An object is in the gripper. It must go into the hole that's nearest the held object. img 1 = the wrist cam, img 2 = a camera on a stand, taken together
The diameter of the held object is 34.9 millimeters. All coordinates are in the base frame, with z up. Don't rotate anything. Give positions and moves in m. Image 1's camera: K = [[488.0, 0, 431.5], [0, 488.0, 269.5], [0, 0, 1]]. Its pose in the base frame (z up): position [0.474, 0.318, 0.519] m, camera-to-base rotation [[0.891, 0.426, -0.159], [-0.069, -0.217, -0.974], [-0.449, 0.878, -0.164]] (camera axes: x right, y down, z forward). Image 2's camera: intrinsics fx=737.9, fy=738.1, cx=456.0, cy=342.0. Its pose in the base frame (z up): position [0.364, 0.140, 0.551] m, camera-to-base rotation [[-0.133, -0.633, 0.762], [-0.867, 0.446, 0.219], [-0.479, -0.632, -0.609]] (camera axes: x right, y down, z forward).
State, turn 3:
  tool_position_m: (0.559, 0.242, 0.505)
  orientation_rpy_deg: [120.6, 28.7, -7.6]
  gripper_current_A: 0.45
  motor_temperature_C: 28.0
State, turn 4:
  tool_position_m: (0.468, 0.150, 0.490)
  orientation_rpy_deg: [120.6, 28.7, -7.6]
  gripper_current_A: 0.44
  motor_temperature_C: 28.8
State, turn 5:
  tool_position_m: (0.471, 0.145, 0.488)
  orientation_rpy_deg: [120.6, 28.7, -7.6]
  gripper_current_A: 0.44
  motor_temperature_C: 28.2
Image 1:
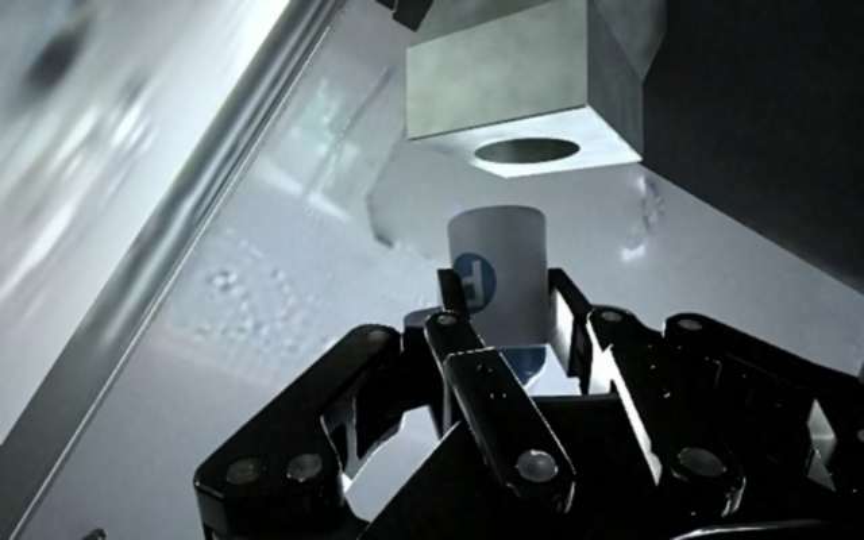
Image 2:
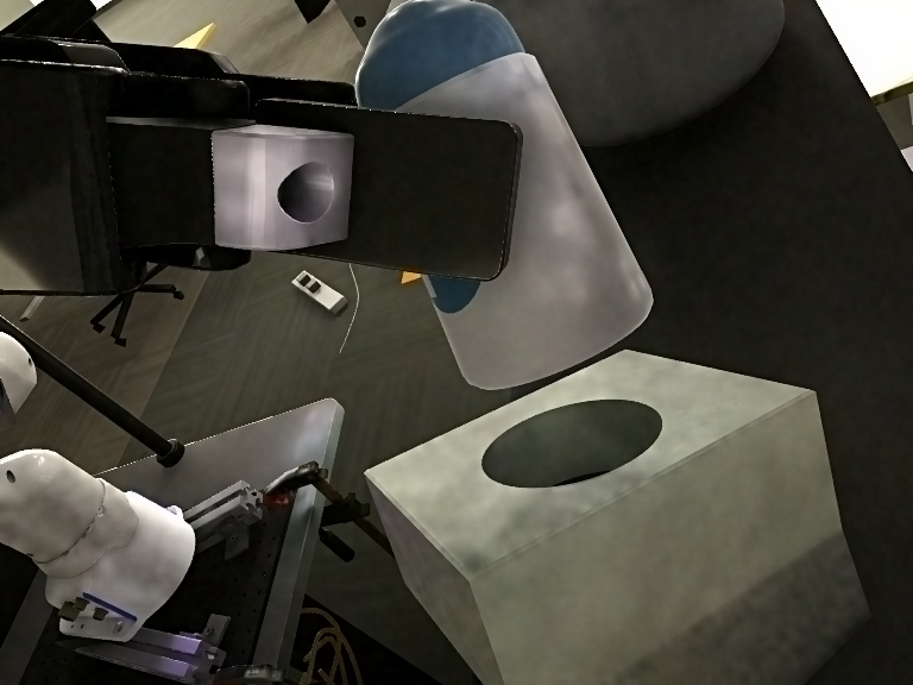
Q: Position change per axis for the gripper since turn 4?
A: (0.003, -0.005, -0.002)
